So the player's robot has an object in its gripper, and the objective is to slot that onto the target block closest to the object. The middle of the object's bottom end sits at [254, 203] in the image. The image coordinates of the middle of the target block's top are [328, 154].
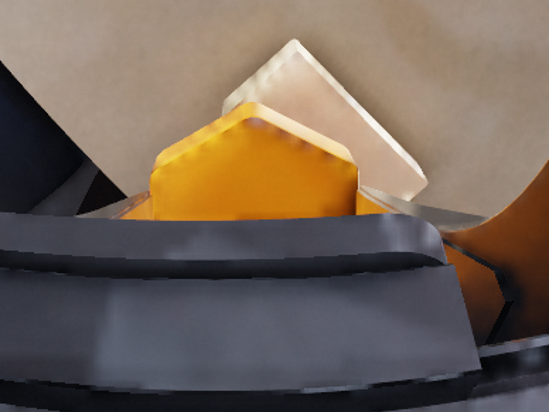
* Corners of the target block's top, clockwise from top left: [218, 118], [297, 48], [431, 184], [355, 247]
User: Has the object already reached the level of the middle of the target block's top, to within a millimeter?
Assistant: No
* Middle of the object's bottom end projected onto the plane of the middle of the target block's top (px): [253, 167]
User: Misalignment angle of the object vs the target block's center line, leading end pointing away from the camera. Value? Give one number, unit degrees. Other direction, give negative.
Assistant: 5
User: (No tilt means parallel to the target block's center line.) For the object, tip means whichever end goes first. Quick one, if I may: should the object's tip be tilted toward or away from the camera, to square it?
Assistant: Toward
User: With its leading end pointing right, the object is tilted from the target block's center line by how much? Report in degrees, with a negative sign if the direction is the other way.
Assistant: -1
